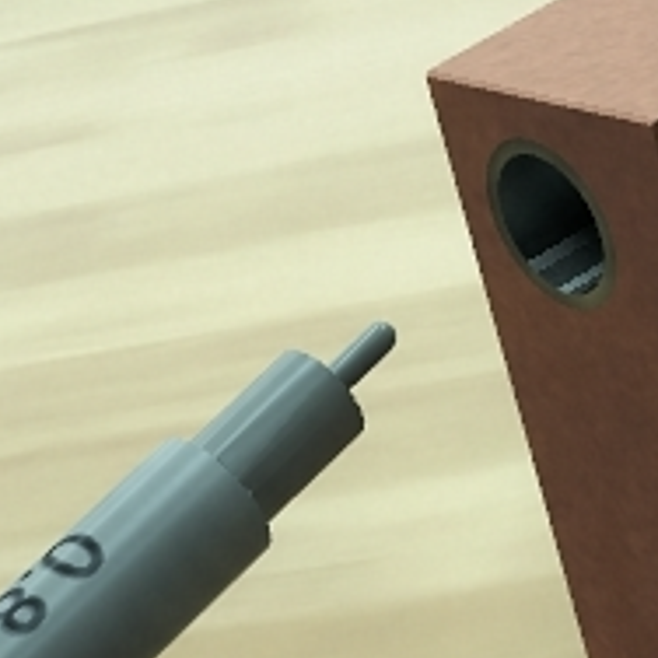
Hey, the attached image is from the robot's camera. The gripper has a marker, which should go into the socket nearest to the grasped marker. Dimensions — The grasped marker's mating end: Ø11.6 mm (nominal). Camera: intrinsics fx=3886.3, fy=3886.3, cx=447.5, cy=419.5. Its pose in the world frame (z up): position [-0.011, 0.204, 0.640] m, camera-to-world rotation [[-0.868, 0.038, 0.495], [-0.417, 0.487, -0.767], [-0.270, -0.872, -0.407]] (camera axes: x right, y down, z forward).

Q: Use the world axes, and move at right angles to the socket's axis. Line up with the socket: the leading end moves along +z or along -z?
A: +z

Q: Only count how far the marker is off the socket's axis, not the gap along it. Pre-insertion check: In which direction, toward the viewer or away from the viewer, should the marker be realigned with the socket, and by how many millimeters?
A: Toward the viewer, 2.4 mm

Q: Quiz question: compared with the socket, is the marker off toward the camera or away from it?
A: Away from it

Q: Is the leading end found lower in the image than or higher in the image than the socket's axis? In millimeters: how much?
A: 0.6 mm lower

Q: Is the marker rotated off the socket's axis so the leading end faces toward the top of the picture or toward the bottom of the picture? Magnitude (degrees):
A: 12 degrees up

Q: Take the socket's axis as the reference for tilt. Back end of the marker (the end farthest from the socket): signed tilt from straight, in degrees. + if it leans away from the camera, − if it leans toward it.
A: 4°

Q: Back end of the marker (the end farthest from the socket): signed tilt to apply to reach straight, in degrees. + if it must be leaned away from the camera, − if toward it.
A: -4°

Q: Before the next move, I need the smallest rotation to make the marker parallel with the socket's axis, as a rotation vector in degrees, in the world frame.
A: [11, -5, -2]

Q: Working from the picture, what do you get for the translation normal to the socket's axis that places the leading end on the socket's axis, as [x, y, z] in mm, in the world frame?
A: [-1.7, 0.8, 1.5]

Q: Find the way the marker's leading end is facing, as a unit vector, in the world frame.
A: [-0.38, -0.90, 0.21]

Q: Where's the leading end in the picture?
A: (391, 327)

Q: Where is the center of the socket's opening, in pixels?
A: (550, 224)

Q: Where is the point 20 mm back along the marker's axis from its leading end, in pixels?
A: (221, 489)

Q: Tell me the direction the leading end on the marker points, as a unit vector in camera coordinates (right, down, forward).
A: [0.65, -0.64, 0.41]

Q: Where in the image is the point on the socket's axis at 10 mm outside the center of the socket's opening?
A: (458, 279)

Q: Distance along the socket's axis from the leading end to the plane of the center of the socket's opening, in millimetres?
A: 16.2 mm

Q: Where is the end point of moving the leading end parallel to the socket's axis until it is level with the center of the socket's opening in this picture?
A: (541, 238)

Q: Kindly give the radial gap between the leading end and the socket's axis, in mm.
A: 2.4

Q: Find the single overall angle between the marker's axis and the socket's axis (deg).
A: 12
